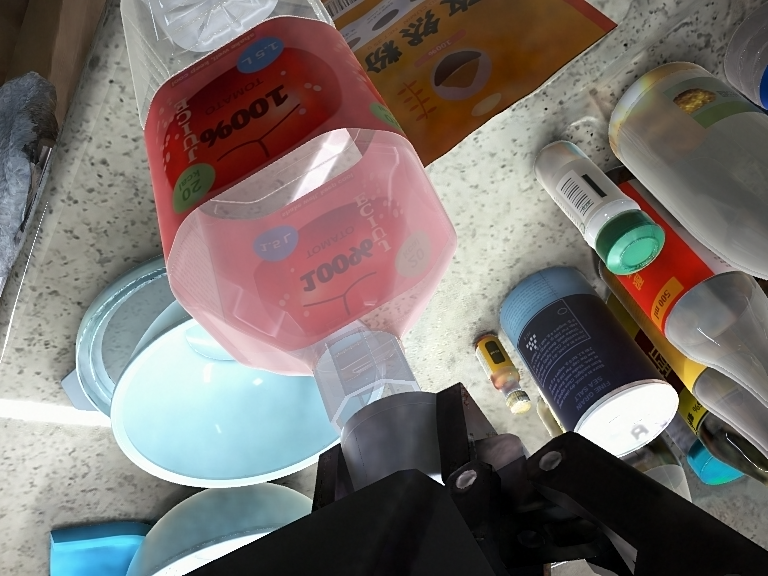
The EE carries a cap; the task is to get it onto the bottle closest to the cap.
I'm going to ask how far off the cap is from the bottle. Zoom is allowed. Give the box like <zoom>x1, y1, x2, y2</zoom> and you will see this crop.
<zoom>290, 330, 500, 540</zoom>
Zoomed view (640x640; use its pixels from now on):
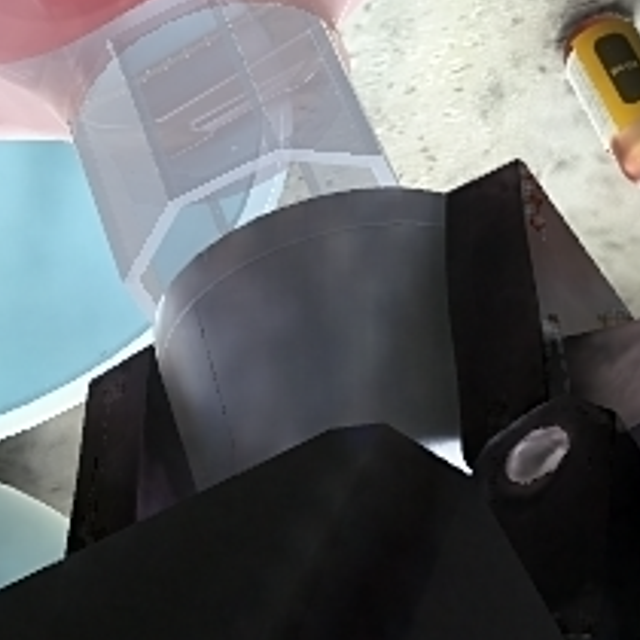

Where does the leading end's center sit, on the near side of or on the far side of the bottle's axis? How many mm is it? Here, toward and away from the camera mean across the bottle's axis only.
Far side, 3.4 mm

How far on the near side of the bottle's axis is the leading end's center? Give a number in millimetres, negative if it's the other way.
-3.4

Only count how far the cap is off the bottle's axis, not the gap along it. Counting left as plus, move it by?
3.5 mm

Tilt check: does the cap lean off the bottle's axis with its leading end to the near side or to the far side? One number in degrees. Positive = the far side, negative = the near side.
-3

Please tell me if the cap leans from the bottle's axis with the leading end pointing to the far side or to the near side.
Near side

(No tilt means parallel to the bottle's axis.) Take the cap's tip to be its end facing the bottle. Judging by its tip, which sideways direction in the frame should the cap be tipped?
Left

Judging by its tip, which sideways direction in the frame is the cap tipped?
Right
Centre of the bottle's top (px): (271, 251)
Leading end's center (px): (332, 297)
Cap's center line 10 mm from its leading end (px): (359, 393)
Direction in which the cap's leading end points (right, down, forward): [-0.22, -0.71, 0.67]
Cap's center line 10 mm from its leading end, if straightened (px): (370, 386)
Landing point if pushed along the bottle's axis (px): (316, 257)
